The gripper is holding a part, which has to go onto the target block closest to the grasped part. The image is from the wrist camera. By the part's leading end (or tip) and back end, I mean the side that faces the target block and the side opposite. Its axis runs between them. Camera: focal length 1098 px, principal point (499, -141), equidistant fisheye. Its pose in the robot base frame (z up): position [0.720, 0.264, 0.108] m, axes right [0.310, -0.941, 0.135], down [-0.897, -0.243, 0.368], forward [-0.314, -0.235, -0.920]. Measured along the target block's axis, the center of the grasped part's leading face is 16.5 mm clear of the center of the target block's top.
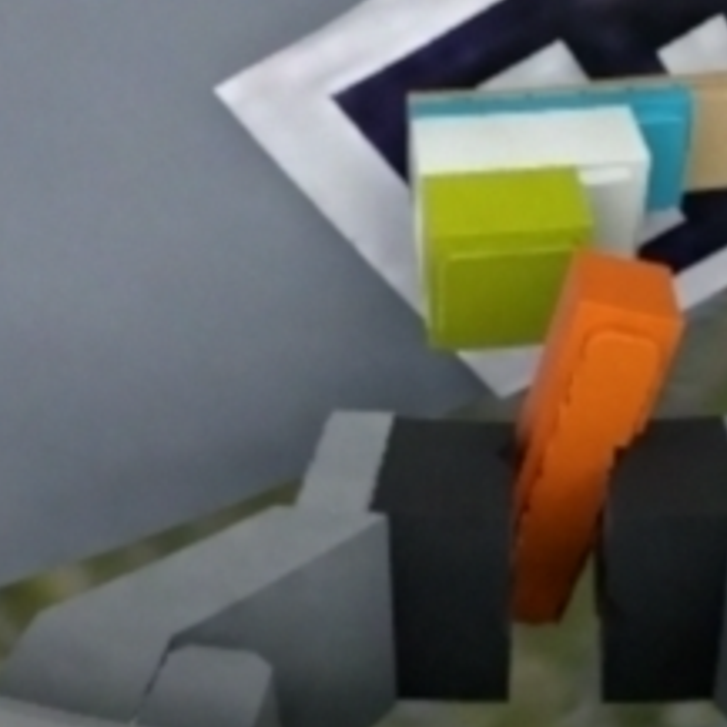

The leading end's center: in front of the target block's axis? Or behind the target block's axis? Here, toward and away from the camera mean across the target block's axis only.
in front
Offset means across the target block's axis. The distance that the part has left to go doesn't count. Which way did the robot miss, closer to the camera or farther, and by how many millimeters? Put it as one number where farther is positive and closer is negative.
-1.6 mm
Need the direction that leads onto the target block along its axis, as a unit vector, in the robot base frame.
[0.00, 0.00, -1.00]
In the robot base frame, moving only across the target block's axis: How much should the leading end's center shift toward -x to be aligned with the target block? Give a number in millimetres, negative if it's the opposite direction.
2.6
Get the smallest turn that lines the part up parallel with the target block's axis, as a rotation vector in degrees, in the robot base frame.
[15, -13, 0]
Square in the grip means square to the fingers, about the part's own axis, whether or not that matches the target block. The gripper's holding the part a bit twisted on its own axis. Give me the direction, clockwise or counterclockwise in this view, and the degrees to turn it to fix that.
Counterclockwise, 15°
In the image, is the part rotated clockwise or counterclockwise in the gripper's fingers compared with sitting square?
clockwise
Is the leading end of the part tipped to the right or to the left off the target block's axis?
right
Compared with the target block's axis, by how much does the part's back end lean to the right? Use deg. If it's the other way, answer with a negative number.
-7
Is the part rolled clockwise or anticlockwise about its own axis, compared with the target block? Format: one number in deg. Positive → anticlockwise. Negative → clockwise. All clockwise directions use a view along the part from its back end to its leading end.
-14
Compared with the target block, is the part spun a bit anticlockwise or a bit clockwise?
clockwise
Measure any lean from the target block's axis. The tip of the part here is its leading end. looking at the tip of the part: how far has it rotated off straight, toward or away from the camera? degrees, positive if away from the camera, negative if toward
+19°
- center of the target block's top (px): (512, 303)
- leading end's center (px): (567, 415)
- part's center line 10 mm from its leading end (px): (569, 484)
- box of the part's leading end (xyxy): [475, 245, 670, 556]
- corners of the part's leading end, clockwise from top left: (577, 245), (670, 267), (558, 556), (475, 539)
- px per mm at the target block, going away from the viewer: 7.1
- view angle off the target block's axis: 46 degrees
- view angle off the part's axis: 34 degrees
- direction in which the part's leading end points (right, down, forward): [0.04, -0.08, 1.00]
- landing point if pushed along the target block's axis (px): (536, 286)
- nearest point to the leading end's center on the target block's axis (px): (540, 432)
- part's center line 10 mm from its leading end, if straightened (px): (590, 508)
